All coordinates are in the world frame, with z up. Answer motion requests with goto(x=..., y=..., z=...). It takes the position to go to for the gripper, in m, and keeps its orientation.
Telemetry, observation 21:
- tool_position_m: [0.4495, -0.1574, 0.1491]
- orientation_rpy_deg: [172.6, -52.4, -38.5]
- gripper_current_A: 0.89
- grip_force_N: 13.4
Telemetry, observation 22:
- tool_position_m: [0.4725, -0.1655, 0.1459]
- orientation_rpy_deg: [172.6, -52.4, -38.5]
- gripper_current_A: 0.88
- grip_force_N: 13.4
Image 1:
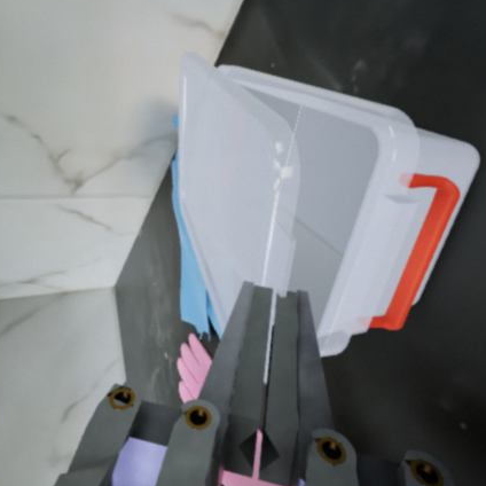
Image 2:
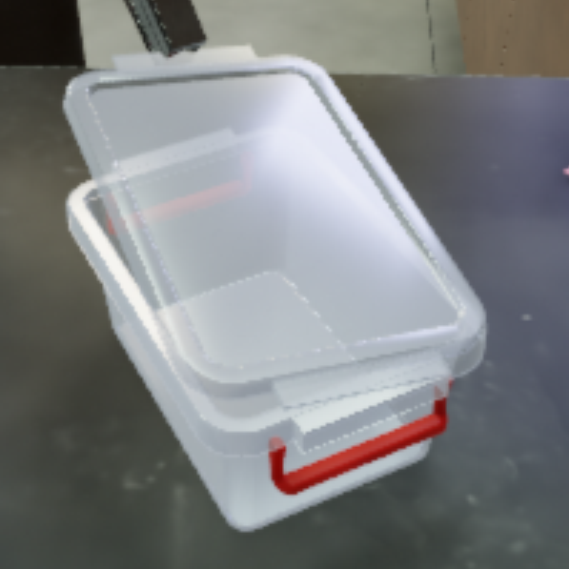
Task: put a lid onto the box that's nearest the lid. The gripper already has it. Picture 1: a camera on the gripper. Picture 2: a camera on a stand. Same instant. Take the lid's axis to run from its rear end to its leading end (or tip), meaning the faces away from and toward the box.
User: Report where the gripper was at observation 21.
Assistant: [0.4495, -0.1574, 0.1491]
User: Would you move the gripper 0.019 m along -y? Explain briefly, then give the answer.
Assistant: Now at [0.4725, -0.1655, 0.1459]
Move by [0.0000, -0.0190, 0.0000]
x: 0.4725 + 0.0000 = 0.4725
y: -0.1655 - 0.0190 = -0.1845
z: 0.1459 + 0.0000 = 0.1459
Answer: goto(x=0.4725, y=-0.1845, z=0.1459)
